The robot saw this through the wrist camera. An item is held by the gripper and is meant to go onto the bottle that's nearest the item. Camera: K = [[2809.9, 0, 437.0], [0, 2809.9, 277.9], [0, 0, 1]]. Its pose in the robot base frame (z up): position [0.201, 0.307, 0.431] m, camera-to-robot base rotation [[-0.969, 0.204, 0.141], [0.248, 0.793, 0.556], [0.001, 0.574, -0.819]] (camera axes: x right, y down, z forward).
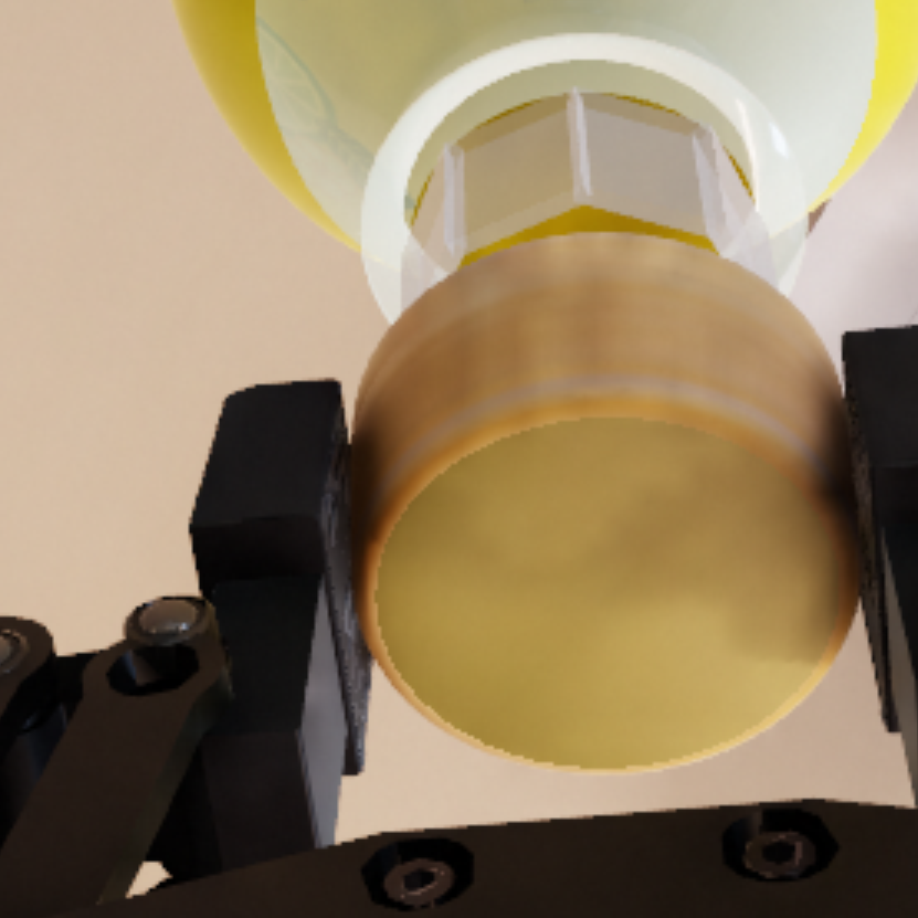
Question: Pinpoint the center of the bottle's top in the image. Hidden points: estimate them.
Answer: (591, 346)

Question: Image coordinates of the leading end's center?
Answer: (598, 431)

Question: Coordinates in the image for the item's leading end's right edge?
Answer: (845, 415)

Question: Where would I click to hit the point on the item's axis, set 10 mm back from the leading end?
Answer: (603, 532)

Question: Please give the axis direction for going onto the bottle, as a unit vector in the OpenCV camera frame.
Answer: [0.00, -0.57, 0.82]

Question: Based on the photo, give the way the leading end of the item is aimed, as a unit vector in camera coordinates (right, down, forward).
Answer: [0.01, -0.57, 0.82]

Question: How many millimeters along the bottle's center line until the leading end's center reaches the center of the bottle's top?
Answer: 12 mm

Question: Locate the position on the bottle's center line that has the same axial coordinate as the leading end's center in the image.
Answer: (600, 455)

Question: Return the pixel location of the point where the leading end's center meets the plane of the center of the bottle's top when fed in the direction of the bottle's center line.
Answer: (589, 324)

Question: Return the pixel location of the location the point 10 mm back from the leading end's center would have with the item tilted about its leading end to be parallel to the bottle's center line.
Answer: (605, 533)

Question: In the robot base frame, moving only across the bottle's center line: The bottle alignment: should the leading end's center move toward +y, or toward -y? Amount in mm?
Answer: 2 mm +y

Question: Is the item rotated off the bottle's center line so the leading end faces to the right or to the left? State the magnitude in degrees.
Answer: 1 degree right

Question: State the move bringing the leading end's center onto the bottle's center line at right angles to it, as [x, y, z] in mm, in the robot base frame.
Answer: [0.3, 1.9, 0.0]

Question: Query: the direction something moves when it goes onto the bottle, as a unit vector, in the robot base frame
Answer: [0.00, 0.00, -1.00]

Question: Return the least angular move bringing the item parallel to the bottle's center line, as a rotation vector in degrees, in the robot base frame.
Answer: [0, -1, 0]

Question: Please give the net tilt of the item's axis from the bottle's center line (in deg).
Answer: 1
